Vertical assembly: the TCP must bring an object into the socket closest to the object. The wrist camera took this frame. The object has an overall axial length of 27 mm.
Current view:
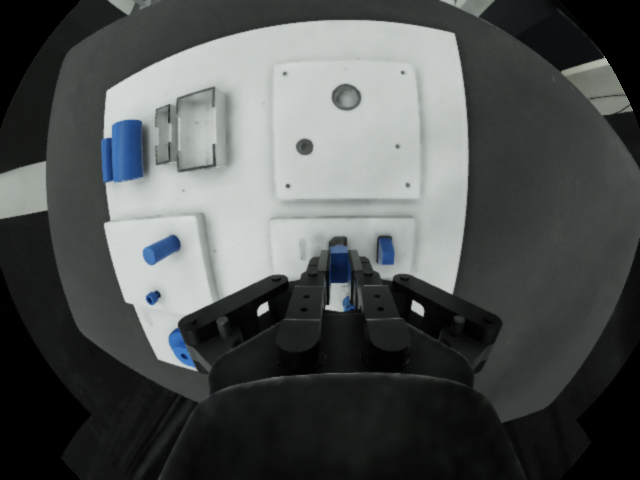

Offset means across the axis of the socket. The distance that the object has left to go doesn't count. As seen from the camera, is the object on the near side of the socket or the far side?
far
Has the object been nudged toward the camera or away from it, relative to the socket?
Away from it
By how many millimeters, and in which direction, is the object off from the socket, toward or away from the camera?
2 mm away from the camera
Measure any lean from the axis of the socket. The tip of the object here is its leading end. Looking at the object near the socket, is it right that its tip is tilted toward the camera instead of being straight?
No
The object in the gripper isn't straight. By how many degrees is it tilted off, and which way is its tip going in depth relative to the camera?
3.3°, tip away from the camera
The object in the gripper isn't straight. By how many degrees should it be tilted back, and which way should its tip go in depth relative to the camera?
3.3°, tip toward the camera
